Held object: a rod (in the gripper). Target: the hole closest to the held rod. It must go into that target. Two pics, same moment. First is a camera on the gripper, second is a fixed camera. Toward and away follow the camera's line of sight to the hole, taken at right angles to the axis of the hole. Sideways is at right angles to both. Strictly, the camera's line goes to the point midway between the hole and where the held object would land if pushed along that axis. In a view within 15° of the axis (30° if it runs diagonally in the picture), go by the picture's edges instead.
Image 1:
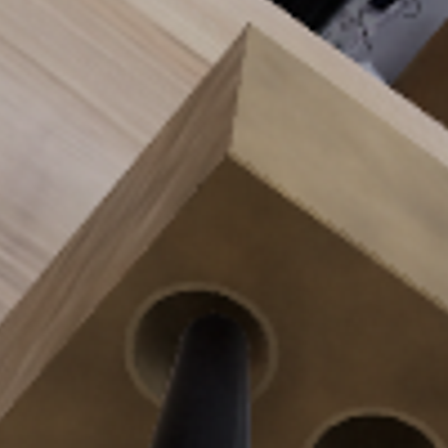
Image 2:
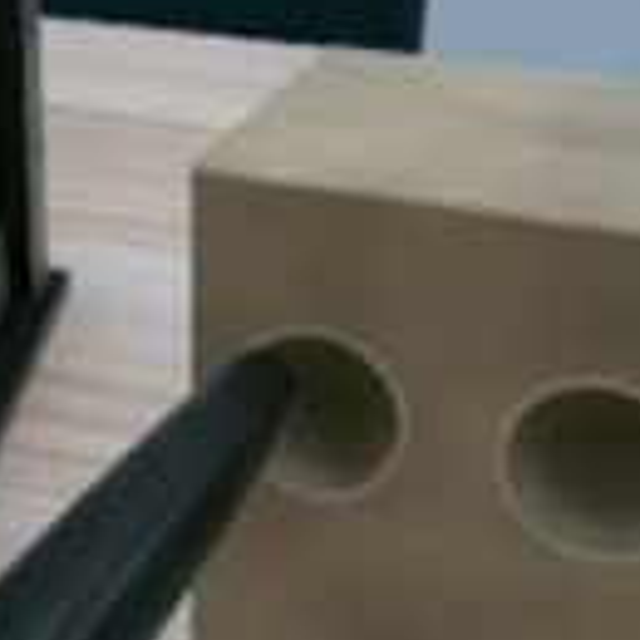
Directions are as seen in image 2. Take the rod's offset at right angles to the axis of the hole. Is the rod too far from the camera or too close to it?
Too close to the camera, by 4.6 mm.

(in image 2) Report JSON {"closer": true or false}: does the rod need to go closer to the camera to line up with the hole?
{"closer": false}

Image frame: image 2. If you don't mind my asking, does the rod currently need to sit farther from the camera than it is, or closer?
farther

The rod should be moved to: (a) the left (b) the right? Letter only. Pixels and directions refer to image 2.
b
